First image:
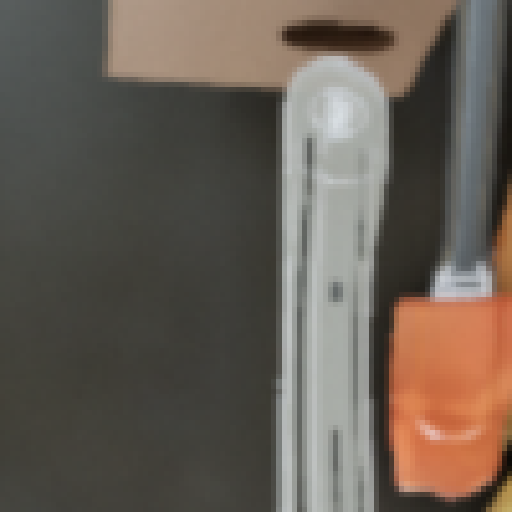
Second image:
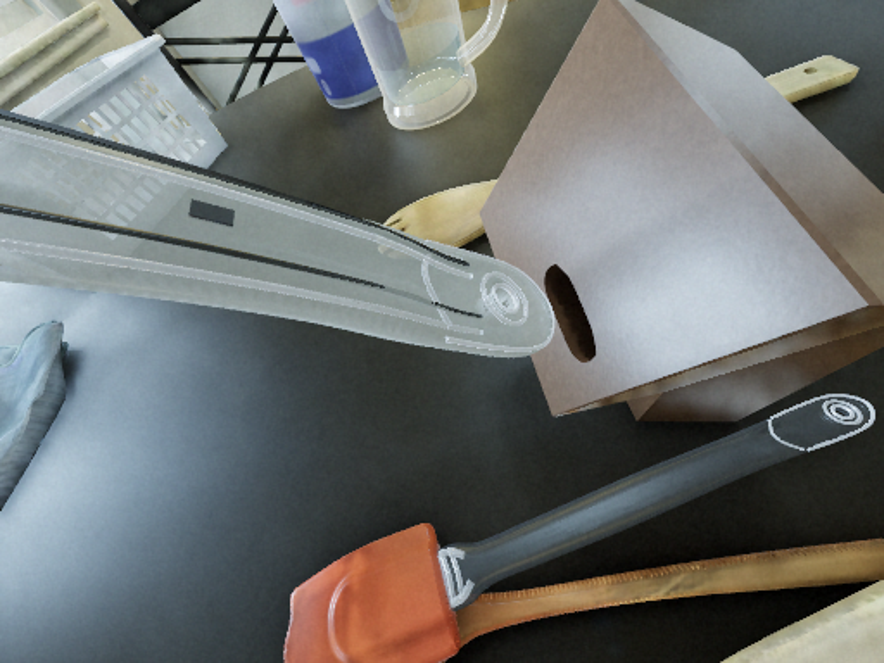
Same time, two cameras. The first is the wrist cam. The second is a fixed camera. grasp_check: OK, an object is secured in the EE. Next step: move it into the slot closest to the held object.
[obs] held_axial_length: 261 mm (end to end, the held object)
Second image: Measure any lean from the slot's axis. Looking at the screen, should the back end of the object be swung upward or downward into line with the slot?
downward
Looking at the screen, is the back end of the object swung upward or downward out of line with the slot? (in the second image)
upward
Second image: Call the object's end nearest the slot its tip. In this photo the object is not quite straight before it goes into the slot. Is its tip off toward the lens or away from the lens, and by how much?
Away from the lens, 11°
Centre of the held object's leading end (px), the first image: [335, 65]
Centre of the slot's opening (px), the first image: [338, 37]
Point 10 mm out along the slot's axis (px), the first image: [337, 81]
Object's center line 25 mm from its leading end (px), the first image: [333, 155]
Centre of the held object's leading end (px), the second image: [546, 313]
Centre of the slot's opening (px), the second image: [568, 311]
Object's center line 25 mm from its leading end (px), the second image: [463, 297]
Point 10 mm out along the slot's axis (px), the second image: [534, 313]
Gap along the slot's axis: 6 mm
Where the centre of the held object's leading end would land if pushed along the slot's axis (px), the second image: [565, 312]
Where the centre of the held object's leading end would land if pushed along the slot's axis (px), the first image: [336, 40]
